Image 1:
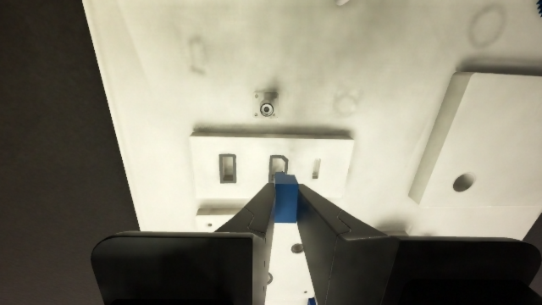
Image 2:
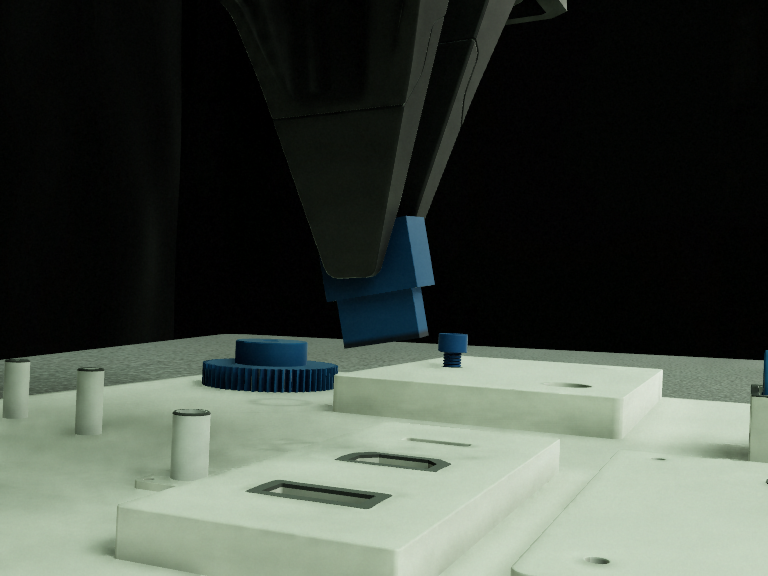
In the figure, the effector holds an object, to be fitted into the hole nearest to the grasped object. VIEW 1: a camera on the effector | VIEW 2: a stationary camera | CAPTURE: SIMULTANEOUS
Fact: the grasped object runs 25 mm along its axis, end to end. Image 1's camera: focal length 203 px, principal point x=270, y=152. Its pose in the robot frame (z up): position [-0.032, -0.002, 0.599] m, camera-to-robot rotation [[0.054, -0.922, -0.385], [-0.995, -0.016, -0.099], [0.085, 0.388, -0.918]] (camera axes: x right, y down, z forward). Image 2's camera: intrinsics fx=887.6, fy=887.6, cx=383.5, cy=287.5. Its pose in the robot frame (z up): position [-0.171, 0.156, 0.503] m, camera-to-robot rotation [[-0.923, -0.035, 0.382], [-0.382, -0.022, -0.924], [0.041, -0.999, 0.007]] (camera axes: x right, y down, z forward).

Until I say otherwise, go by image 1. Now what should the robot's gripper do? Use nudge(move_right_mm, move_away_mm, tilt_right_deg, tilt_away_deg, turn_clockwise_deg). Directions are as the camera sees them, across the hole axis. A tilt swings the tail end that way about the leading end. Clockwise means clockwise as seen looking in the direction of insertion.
nudge(0.2, 2.4, 1, 12, 0)
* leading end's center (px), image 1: x=282, y=185
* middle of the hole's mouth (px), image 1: x=278, y=169
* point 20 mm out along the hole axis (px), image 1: x=281, y=183
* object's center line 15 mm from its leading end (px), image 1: x=284, y=195
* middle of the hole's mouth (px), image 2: x=395, y=460
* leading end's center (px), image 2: x=389, y=341
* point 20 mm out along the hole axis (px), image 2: x=399, y=367
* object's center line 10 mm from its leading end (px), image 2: x=381, y=295
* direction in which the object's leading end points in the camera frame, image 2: [0.16, 0.99, -0.01]
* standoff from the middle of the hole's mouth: 25.6 mm
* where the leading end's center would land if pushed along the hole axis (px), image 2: x=384, y=459
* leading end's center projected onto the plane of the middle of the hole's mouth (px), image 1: x=277, y=166
